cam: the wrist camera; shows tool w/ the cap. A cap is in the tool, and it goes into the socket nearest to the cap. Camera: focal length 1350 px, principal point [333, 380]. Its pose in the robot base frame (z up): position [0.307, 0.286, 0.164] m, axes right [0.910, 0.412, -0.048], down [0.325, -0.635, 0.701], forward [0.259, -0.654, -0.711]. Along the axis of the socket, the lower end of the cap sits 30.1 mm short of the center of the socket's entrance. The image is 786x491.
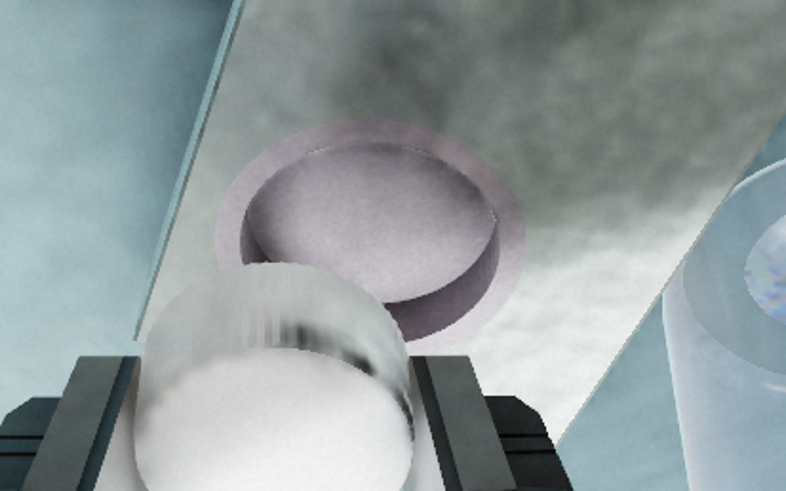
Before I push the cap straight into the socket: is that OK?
Not yet. Swing the cap's tail end 4° left and 4° farther from the camera, pivoting on its leading end. Shift the cap 11 mm right and 6 mm farther from the camera. Then guide it straight in.

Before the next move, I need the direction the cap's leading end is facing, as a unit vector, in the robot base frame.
[-0.04, -0.08, -1.00]

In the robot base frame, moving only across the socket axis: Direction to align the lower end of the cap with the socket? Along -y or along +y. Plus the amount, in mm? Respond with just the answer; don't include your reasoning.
-y, 2 mm

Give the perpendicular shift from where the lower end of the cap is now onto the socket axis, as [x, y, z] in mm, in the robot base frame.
[12.4, -1.8, 0.0]

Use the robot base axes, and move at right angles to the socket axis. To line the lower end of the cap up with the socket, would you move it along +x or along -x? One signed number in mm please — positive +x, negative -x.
12
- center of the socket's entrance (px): [369, 250]
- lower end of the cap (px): [275, 363]
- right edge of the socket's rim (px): [499, 261]
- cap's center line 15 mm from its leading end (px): [274, 450]
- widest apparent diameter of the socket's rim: 260 px
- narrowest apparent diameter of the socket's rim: 202 px
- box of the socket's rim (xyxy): [240, 142, 500, 345]
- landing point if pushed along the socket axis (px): [293, 210]
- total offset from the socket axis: 12 mm
